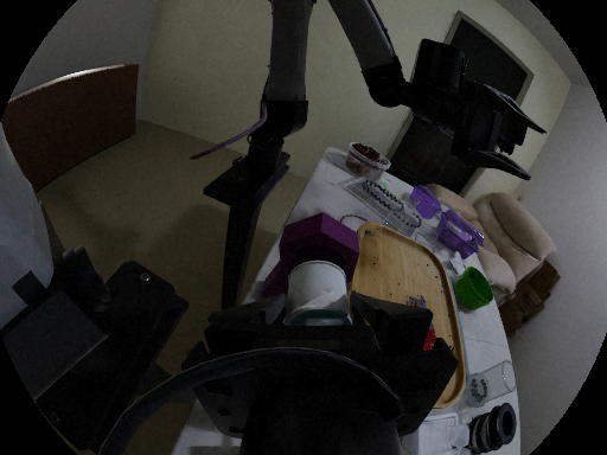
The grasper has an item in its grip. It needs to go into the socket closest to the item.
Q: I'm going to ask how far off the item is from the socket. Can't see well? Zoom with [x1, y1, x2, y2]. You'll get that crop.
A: [230, 190, 380, 340]
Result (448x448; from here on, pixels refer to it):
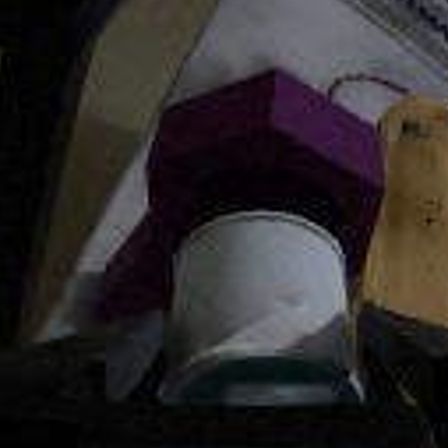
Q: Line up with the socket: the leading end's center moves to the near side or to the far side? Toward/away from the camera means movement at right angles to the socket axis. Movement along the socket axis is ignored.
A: far side
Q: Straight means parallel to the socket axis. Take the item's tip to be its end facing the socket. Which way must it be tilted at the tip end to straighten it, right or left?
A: right
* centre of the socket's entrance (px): [260, 225]
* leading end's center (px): [259, 273]
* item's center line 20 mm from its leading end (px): [259, 329]
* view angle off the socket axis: 49°
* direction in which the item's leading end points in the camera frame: [0.04, -0.55, 0.83]
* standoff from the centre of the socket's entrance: 22.9 mm
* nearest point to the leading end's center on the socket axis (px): [253, 284]
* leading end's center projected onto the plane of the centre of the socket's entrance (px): [266, 214]
